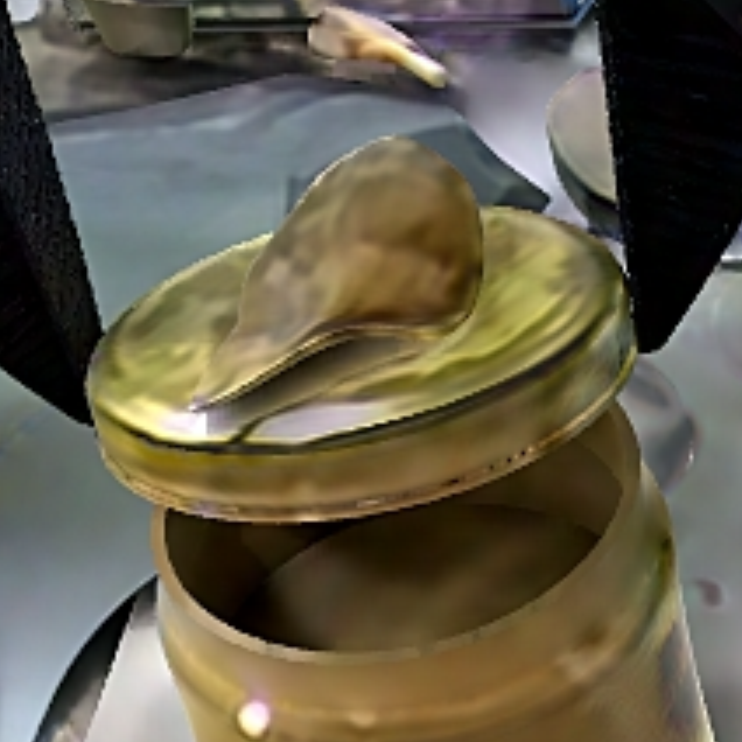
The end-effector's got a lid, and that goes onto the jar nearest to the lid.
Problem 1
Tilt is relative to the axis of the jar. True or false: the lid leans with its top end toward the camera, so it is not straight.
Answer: False
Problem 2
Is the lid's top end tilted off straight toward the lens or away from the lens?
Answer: Away from the lens, 9 degrees.
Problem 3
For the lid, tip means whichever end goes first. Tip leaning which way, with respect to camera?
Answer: Toward the camera.
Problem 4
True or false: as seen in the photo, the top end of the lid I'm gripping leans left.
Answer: False
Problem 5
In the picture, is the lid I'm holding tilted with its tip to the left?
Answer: Yes
